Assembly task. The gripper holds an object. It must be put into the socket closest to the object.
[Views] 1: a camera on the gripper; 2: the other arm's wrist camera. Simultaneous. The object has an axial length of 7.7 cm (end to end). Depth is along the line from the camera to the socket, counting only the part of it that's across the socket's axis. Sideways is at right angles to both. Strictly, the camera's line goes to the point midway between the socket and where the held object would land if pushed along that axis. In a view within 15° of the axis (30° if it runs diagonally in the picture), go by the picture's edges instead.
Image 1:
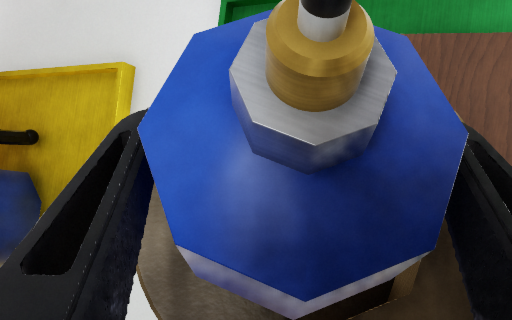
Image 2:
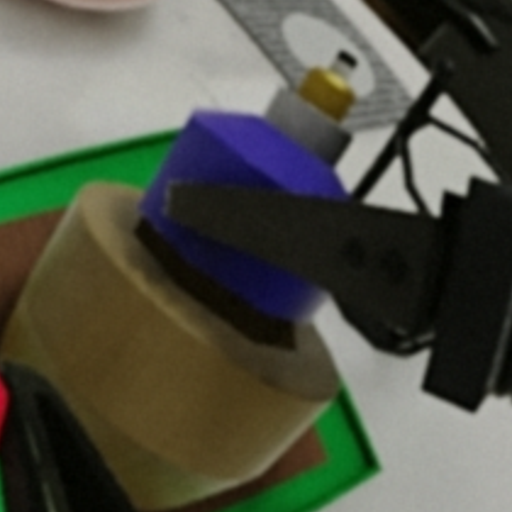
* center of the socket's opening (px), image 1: [316, 203]
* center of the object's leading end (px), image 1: [291, 187]
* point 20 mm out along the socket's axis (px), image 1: [325, 180]
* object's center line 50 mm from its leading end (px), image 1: [309, 89]
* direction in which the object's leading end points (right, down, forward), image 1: [0.01, 0.40, 0.92]
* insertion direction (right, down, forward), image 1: [0.00, 0.37, 0.93]
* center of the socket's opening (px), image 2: [219, 277]
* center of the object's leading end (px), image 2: [226, 252]
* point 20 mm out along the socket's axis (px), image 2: [252, 232]
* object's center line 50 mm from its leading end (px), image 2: [308, 125]
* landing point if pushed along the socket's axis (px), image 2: [209, 277]
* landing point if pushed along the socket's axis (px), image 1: [289, 198]
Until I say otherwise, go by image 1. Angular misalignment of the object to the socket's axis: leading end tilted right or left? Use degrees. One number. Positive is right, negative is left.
0.8
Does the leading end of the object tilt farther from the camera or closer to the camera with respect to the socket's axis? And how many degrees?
closer, 1.7°
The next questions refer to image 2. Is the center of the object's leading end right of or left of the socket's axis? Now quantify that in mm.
left, 2.9 mm
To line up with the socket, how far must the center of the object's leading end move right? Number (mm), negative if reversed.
2.9
